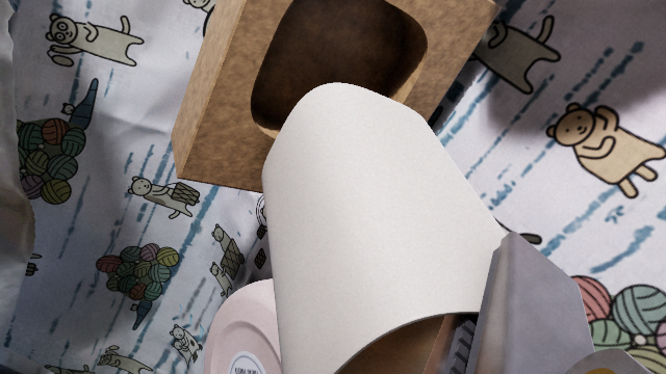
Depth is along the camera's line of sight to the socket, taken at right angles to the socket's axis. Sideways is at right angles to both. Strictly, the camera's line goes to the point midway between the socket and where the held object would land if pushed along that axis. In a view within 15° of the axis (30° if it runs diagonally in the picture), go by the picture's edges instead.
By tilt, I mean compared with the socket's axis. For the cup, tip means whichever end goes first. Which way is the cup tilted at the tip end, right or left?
Right
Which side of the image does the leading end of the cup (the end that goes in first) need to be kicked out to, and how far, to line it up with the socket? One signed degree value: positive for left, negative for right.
8°
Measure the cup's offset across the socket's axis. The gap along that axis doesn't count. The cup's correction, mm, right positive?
18.1 mm
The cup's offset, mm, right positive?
-18.1 mm
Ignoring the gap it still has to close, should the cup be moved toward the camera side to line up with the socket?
Yes
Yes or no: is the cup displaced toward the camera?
No
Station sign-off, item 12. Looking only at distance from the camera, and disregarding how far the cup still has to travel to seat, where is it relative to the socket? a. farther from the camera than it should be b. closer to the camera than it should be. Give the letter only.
a
